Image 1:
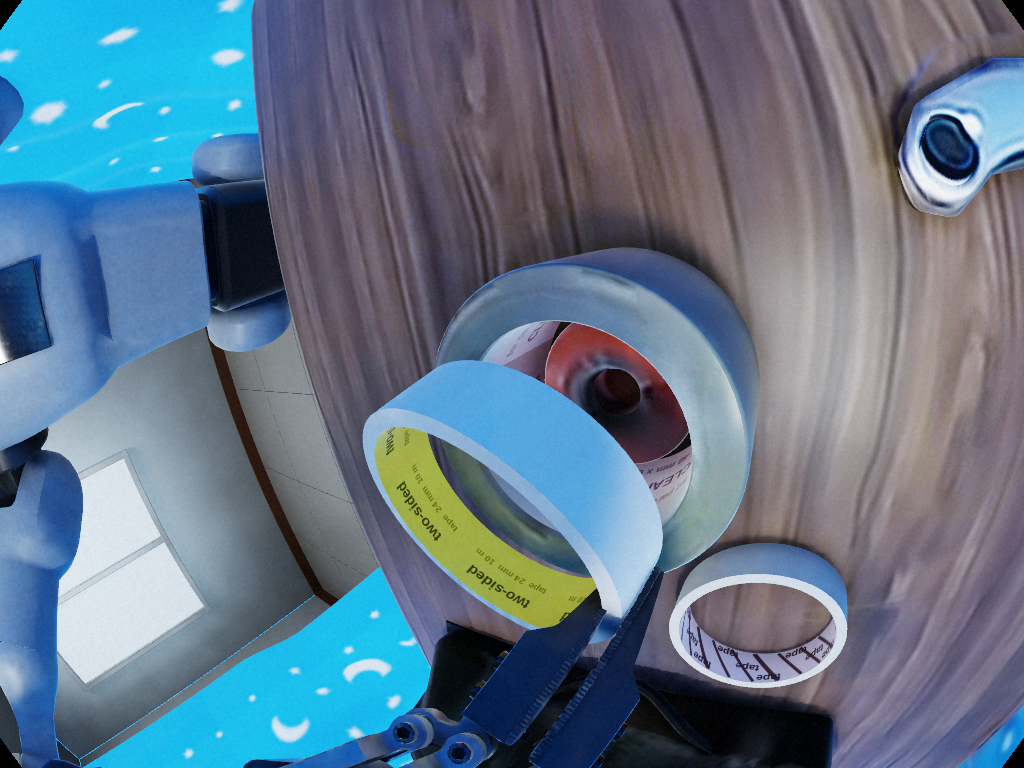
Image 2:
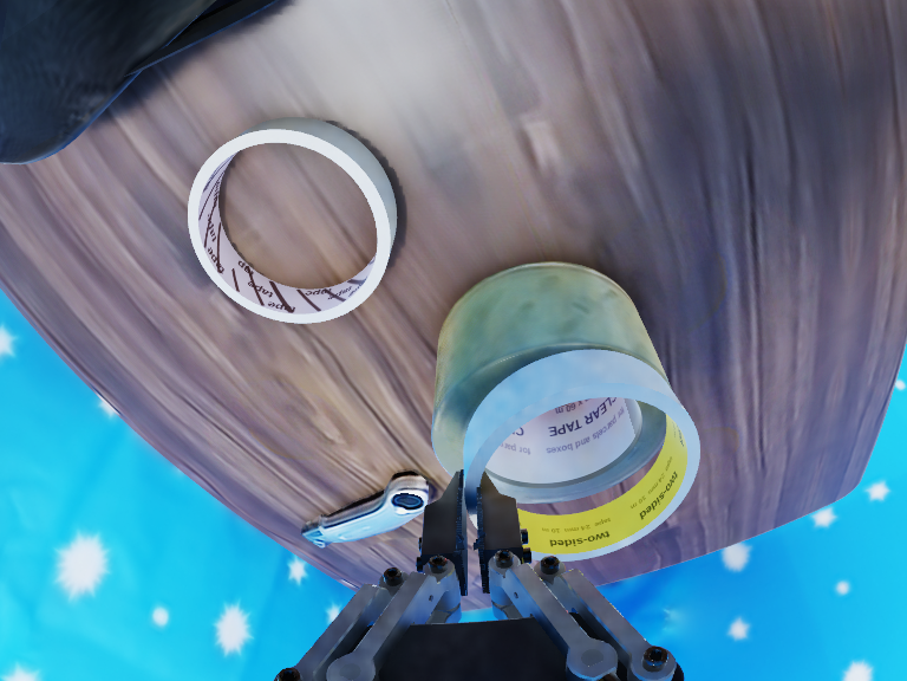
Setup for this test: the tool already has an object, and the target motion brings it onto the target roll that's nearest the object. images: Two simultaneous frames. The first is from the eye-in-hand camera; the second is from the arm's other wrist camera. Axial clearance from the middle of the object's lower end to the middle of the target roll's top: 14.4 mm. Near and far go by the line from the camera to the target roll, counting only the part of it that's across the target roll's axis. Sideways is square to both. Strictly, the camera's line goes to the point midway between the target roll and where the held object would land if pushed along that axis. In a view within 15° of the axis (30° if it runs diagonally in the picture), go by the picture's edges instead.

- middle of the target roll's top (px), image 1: (565, 447)
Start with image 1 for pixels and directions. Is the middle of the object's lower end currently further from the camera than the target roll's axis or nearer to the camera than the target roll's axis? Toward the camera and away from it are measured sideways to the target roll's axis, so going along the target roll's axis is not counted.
further
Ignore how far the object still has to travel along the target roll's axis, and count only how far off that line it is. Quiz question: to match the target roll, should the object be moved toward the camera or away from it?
Toward it
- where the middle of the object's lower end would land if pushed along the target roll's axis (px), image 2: (570, 422)
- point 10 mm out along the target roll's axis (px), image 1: (550, 462)
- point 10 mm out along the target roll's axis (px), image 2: (559, 458)
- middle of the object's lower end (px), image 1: (522, 491)
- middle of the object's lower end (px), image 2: (575, 448)
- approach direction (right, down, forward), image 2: [0.02, -0.63, 0.77]
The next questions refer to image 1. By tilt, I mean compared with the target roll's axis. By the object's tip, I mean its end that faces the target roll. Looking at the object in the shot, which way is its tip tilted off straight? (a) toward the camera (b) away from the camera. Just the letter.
a
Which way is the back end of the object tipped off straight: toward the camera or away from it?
The back end is tipped away from the camera.
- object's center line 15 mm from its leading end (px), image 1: (493, 524)
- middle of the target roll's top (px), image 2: (556, 440)
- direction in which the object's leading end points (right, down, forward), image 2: [0.00, -0.44, 0.90]
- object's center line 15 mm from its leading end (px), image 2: (582, 472)
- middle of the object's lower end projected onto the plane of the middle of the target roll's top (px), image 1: (544, 469)
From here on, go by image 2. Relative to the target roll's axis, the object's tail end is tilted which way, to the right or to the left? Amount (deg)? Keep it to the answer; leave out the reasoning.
4.6 deg right
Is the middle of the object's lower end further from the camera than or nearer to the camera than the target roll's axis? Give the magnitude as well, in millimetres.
11.1 mm nearer
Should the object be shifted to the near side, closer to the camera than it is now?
No
